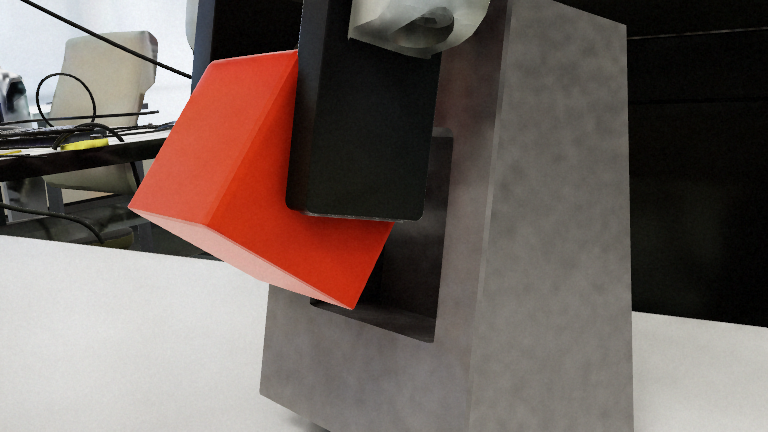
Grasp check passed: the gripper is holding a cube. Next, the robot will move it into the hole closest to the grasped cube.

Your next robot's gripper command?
Swing the cube's back end 25° toward the bottom of the picture, pivoting on its leading end. Then push it straight in.

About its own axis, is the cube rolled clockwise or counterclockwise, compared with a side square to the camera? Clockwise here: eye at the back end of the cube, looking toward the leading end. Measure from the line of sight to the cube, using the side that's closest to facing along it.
Counterclockwise
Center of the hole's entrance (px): (375, 225)
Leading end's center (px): (341, 219)
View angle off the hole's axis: 51°
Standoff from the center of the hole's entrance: 7.2 mm
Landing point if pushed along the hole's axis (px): (374, 221)
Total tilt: 25°
